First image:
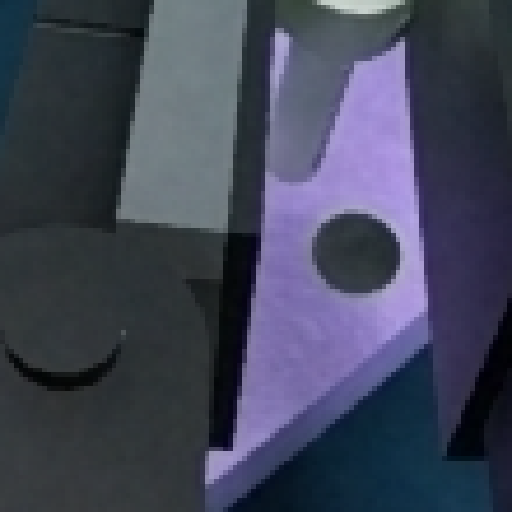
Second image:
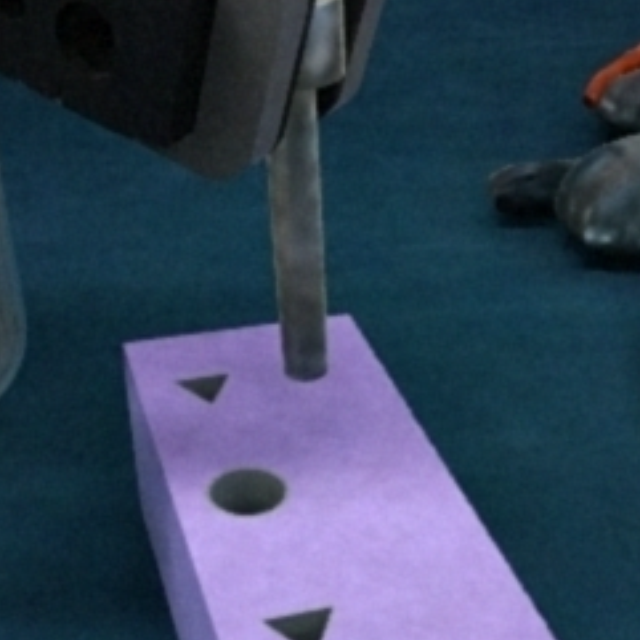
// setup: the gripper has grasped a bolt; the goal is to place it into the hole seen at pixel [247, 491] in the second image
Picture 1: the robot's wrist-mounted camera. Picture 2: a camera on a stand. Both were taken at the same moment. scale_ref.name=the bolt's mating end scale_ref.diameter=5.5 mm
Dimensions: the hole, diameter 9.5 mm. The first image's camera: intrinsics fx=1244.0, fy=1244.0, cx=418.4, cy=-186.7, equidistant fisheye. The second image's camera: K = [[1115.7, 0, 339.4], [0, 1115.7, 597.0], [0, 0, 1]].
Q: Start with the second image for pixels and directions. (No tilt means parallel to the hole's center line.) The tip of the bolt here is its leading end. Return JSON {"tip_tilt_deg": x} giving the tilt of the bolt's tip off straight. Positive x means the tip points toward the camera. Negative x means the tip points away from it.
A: {"tip_tilt_deg": 2}

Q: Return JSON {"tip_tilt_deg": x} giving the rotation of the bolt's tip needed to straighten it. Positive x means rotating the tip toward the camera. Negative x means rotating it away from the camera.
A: {"tip_tilt_deg": -2}

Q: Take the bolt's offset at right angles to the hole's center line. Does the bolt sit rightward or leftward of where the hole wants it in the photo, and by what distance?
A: Rightward, 7.6 mm

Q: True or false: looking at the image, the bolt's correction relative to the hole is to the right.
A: False

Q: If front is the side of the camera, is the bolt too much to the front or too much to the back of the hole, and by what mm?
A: Too much to the back, 5.5 mm.

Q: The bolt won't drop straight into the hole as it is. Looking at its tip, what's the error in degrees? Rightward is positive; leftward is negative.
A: +3°

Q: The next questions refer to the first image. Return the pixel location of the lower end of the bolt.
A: (292, 158)

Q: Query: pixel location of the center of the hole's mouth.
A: (356, 252)

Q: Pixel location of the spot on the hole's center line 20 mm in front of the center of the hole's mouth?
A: (389, 176)

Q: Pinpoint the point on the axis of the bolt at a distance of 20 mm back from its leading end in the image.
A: (316, 72)

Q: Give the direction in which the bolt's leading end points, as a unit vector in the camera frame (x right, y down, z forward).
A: [-0.19, 0.60, 0.78]

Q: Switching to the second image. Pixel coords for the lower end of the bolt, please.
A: (306, 372)

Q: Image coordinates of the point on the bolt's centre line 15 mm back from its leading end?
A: (298, 254)

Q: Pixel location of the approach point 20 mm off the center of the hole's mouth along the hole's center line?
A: (242, 352)

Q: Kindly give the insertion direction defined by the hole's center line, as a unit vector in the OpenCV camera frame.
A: [-0.02, 0.74, 0.68]

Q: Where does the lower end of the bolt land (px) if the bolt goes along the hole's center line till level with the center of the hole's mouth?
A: (306, 465)

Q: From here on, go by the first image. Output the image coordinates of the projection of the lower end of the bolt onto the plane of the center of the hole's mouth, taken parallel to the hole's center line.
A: (278, 213)
